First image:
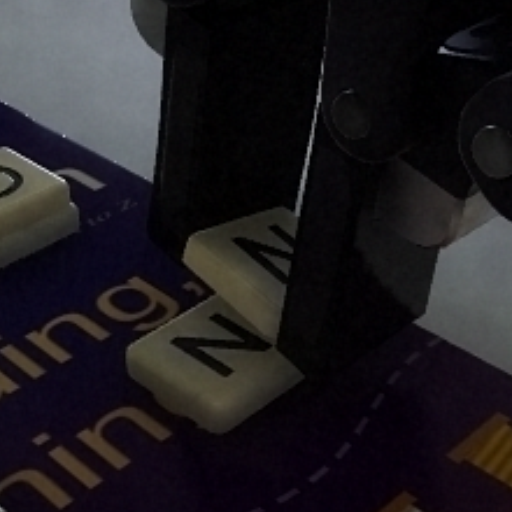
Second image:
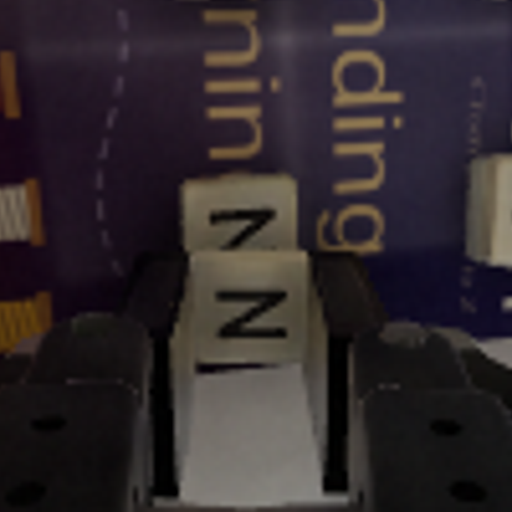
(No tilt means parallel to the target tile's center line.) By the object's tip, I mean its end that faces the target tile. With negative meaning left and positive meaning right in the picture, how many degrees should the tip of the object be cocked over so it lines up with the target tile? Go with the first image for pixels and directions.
16°
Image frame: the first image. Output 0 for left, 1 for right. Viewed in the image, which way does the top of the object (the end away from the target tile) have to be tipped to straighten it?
0
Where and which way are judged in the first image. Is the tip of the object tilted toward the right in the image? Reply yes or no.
no
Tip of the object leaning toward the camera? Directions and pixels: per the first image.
No
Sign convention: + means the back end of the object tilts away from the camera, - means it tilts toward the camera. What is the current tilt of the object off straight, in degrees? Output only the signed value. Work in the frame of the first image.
-2
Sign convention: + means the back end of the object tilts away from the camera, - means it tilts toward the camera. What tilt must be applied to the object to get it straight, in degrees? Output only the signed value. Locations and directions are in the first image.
+2
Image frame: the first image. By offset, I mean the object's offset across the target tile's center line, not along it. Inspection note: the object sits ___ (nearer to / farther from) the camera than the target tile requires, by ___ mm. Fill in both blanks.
Farther from, 6.4 mm
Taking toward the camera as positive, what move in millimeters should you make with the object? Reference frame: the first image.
6.4 mm
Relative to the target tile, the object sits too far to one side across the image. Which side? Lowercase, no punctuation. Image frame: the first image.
right
